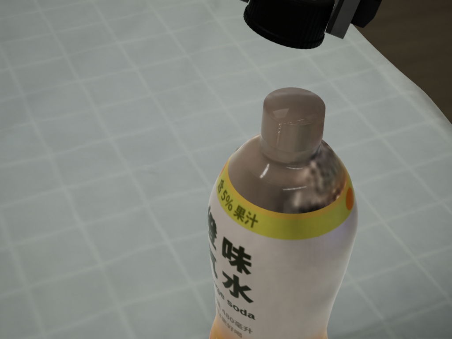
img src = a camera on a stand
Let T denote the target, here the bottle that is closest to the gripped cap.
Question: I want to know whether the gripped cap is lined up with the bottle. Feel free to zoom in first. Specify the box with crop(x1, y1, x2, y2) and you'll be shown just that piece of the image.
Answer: crop(190, 0, 380, 190)
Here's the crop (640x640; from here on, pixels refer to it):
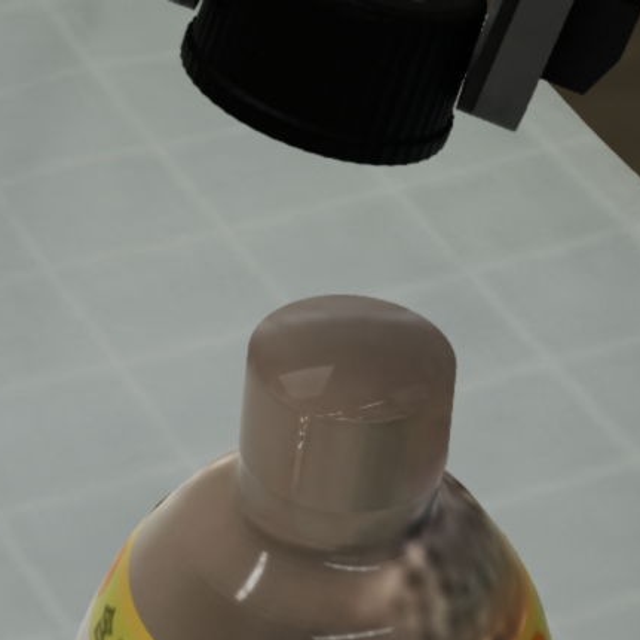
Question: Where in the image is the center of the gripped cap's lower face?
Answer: (313, 93)
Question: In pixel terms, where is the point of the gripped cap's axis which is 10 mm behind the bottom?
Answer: (343, 11)
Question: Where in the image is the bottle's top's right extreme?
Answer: (458, 367)
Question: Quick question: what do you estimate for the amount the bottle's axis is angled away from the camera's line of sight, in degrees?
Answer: 53
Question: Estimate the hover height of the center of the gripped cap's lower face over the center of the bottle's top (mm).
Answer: 38.8
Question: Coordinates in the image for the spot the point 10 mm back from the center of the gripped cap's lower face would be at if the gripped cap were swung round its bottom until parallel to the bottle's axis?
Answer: (321, 12)
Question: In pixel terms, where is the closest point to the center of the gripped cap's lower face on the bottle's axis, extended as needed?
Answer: (385, 74)
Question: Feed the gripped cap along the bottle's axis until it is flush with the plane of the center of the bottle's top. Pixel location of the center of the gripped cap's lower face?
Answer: (285, 377)
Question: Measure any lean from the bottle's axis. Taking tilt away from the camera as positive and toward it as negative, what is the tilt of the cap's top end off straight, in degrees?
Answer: +9°
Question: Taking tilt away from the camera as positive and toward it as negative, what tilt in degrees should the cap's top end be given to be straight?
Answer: -9°
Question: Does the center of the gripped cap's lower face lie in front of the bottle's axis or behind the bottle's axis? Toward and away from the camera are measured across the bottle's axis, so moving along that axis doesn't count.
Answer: in front
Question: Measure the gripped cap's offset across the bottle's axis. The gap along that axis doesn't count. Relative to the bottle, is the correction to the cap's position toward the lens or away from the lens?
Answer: Away from the lens
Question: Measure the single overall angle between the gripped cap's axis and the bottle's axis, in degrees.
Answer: 16
